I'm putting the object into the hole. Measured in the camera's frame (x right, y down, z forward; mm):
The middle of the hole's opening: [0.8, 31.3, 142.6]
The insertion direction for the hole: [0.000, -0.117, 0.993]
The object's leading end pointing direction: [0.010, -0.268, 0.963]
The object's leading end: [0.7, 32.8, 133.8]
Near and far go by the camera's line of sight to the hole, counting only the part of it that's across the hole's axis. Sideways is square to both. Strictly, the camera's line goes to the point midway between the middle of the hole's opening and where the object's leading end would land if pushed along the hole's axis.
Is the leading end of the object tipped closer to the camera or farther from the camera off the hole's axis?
closer
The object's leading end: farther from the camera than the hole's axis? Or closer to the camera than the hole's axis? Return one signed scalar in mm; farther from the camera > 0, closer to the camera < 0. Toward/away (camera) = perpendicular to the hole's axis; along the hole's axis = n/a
0.4
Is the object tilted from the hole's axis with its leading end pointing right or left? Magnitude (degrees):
0.8° right
